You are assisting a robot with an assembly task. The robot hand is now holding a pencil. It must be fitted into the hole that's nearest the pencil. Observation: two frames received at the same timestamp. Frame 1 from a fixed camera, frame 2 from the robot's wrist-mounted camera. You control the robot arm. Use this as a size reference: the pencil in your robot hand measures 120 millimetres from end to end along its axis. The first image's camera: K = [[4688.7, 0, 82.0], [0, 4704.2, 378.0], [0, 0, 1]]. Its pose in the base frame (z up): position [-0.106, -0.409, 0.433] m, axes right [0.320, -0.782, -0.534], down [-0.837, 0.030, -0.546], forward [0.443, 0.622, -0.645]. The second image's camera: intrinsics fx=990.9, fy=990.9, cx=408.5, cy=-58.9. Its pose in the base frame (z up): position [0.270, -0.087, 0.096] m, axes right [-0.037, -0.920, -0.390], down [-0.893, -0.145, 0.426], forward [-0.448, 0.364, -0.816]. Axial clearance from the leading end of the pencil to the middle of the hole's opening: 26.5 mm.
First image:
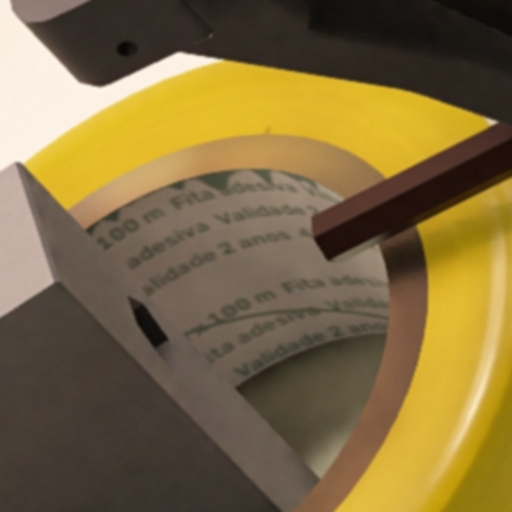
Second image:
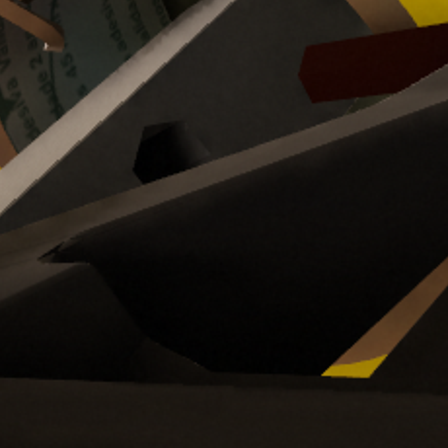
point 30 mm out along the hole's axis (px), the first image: (334, 215)
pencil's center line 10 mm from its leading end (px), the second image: (386, 63)
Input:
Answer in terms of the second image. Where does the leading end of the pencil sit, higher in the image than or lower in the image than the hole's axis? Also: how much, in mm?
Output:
higher, 1.6 mm
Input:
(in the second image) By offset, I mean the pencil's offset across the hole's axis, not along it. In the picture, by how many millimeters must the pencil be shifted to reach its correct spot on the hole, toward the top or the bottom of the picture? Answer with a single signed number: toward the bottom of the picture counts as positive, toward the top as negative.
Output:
+1.6 mm
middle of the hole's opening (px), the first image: (153, 331)
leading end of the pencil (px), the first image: (325, 240)
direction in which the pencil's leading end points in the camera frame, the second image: [-0.80, 0.18, 0.57]
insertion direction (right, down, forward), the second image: [-0.72, 0.42, 0.56]
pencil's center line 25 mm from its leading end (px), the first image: (478, 163)
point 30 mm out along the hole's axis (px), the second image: (329, 84)
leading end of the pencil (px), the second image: (319, 73)
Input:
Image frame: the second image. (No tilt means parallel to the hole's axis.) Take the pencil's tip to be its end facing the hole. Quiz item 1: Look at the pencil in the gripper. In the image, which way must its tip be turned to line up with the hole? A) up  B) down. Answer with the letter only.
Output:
B
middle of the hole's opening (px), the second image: (173, 162)
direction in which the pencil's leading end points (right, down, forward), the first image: [-0.80, 0.40, 0.45]
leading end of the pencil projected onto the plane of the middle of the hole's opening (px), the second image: (185, 142)
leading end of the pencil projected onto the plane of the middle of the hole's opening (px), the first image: (165, 342)
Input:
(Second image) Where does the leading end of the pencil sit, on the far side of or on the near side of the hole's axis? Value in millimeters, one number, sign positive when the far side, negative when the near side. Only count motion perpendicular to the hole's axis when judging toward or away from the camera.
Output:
+3.1
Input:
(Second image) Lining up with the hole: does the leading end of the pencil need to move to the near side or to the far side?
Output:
near side
